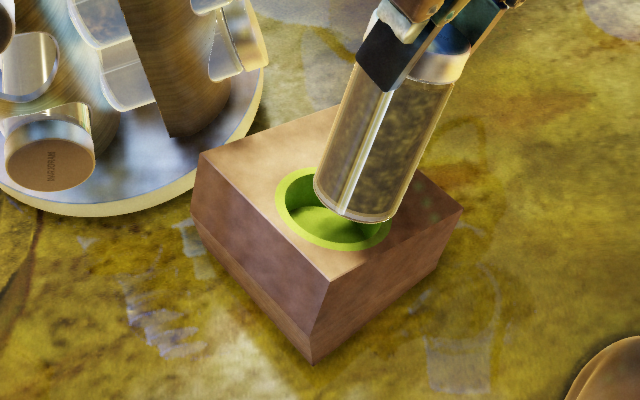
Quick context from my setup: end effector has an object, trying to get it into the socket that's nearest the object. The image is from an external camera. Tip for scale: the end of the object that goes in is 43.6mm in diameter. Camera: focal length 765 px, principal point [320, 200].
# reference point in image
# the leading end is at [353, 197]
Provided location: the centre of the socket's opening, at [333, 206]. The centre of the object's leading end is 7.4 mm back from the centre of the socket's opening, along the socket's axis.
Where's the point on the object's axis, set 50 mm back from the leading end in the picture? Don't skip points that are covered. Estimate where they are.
[388, 111]
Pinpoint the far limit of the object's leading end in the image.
[361, 175]
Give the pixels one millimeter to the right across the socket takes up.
2.0
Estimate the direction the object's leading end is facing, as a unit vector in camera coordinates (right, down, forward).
[-0.29, 0.77, 0.57]
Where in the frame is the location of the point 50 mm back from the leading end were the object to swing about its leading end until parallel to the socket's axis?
[383, 115]
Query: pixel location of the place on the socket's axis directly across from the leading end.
[337, 195]
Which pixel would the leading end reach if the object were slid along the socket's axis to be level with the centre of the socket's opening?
[349, 207]
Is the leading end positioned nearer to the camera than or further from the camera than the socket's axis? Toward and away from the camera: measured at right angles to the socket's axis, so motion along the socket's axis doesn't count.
further
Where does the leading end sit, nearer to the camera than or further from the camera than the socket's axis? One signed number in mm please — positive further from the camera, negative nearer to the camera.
3
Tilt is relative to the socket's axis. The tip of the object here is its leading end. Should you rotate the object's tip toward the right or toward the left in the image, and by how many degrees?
Toward the right, 2°
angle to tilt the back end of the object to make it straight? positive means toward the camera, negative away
+6°
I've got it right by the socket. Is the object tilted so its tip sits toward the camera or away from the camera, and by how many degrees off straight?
Tip toward the camera, 6°
